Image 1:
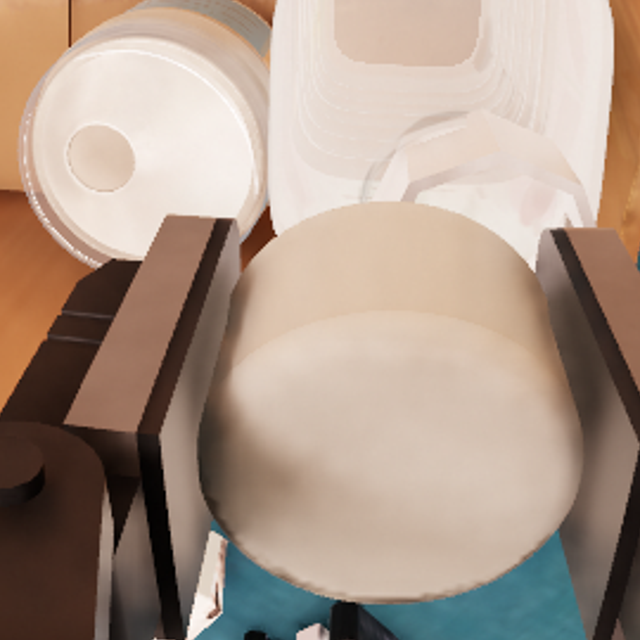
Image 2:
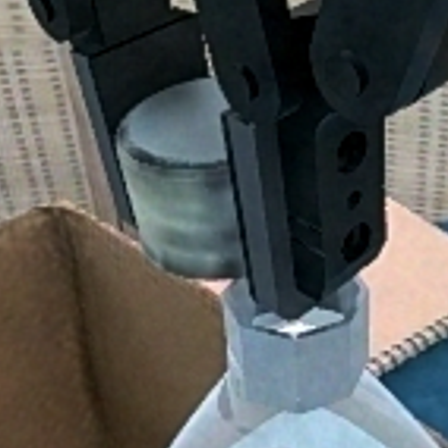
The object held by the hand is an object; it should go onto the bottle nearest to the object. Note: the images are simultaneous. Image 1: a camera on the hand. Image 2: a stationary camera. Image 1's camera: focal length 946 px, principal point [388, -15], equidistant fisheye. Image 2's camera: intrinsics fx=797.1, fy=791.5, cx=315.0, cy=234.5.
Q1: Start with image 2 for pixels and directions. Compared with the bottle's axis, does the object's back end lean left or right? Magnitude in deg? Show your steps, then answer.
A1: Leading end at [231, 222]
20 mm back along its center line: [212, 122]
If it were straight, that would be at [220, 119]
The difference has a component of 7.2 px left
At about 6.23 px/mm, that's 7.2 / 6.23 = 1.2 mm
Its back end leans asin(1.2 / 20) = 3° that way, so its leading end points right
Answer: 3° left
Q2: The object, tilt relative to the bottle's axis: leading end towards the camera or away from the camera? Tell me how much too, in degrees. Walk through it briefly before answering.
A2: If it were straight, the object would be seen about 58° from end-on
It's seen about 55° from end-on
Its back end leans 58 - 55 = 3° towards the camera, so its leading end points away from the camera
Answer: 3° away
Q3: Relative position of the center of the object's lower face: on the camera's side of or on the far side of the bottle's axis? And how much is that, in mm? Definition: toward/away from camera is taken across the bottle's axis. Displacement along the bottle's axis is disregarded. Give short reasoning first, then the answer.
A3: Image 2: leading end at [231, 222], bottle at [294, 290]
Image 1: leading end at [387, 346], bottle at [490, 267]
Let g be the gap along the axis, d the offset away from image 2's camera, and s the offset to the right in image 2
s ≈ -10.0 mm
In image 2 it looks 12.8 mm out along the axis: 0.79 g + 0.61 d + 0.03 s = 12.8
In image 1 it looks 5.1 mm out along the axis: 0.43 g - 0.77 d - 0.48 s = 5.1
Solving: g = 11.8 mm, d = 6.2 mm
Answer: 6.2 mm to the far side
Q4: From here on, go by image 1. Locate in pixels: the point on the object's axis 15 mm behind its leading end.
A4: [389, 441]
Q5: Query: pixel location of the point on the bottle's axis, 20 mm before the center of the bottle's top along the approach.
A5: [515, 356]
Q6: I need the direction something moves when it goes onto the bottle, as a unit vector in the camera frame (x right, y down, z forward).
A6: [-0.01, -0.12, 0.99]
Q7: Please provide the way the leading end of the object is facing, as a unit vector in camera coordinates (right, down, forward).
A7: [-0.01, -0.20, 0.98]
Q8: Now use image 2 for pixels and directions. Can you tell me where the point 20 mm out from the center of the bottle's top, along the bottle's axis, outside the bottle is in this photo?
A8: [288, 195]
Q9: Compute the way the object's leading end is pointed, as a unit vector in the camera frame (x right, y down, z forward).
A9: [0.09, 0.79, 0.60]
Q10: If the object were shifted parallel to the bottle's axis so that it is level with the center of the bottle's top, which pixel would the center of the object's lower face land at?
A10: [237, 275]
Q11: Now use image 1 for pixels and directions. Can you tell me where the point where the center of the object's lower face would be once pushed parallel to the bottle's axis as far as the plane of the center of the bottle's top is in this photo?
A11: [386, 295]
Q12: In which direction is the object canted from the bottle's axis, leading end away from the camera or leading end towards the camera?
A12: Towards
